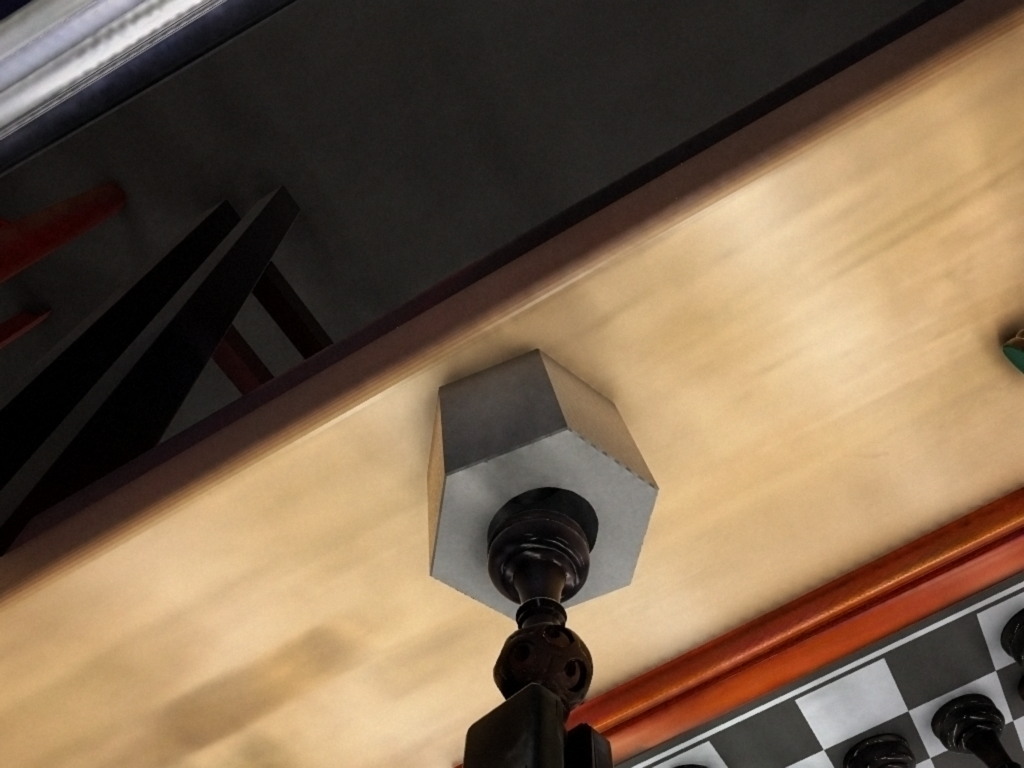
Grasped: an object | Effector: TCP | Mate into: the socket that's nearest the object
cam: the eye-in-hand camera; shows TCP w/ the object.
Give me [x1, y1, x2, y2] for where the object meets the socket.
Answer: [410, 440, 690, 720]
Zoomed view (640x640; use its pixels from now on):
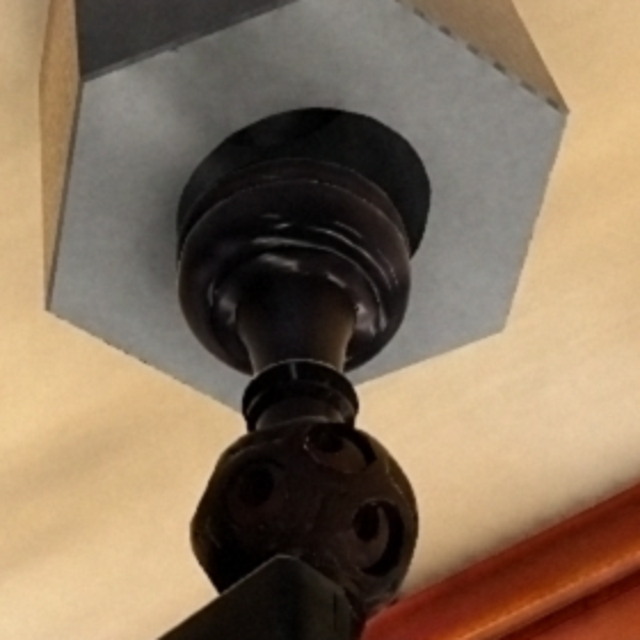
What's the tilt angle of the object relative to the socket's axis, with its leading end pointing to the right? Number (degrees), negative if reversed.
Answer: 7
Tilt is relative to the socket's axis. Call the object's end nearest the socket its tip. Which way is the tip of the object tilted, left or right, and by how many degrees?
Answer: Right, 7 degrees
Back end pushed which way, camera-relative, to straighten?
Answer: Away from the camera.
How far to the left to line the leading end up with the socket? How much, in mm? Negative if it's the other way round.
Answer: -2
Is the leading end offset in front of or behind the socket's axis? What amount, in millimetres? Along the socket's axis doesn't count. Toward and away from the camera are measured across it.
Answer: behind, 3 mm
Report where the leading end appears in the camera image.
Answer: (292, 246)
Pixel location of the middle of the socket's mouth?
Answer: (305, 215)
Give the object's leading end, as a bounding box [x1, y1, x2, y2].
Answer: [177, 152, 405, 335]
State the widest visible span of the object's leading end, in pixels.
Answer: 229 px
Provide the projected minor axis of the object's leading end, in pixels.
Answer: 182 px
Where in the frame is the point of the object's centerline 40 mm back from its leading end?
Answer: (301, 504)
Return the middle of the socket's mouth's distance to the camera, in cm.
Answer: 20.5 cm
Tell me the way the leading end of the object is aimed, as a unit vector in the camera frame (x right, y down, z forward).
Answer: [0.01, -0.44, 0.90]
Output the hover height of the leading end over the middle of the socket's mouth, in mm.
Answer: 2 mm
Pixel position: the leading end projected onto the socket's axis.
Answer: (308, 225)
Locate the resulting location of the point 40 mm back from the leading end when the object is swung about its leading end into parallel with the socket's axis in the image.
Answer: (353, 505)
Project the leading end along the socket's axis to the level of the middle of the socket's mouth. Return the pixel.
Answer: (290, 236)
